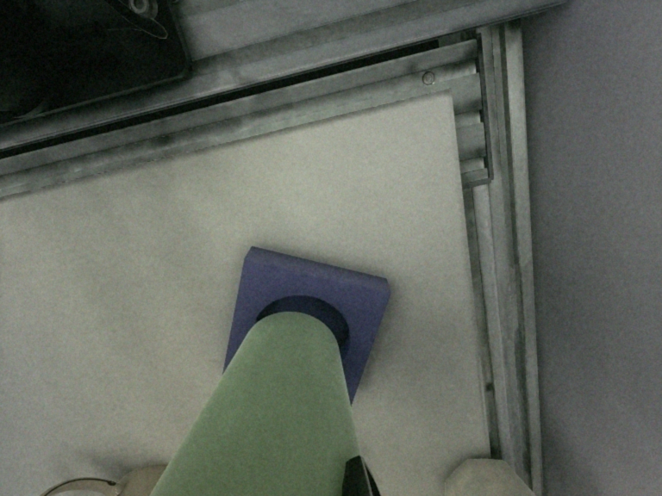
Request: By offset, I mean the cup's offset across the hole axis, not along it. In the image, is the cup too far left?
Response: Yes
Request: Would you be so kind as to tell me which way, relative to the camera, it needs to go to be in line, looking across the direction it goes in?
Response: Away from the camera
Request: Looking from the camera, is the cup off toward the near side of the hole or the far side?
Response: Near side
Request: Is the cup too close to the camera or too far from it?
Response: Too close
